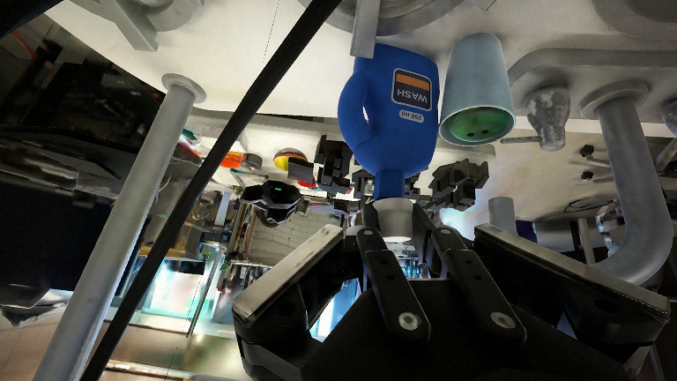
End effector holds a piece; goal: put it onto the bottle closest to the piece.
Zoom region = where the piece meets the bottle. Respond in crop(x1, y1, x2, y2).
crop(330, 170, 430, 270)
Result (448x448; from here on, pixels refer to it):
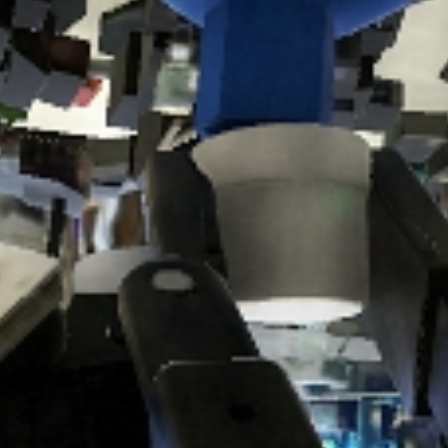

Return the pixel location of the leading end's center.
(278, 150)

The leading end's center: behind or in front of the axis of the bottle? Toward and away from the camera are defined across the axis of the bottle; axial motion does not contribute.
In front

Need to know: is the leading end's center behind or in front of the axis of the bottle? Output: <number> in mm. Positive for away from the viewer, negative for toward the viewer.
-4

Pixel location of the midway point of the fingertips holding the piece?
(270, 206)

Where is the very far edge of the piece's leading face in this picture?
(276, 175)

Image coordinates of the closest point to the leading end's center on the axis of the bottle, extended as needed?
(260, 158)

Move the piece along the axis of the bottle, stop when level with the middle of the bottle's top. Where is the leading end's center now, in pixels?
(279, 129)

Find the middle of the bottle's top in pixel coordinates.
(261, 136)

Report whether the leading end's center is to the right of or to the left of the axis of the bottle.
Right

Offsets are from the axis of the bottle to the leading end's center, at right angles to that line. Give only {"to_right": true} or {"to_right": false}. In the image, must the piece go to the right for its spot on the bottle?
{"to_right": false}

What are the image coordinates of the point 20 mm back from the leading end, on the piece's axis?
(287, 290)

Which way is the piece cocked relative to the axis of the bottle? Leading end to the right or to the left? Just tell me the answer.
Left

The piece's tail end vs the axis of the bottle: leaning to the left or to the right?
Right

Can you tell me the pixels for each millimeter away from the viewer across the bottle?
2.2
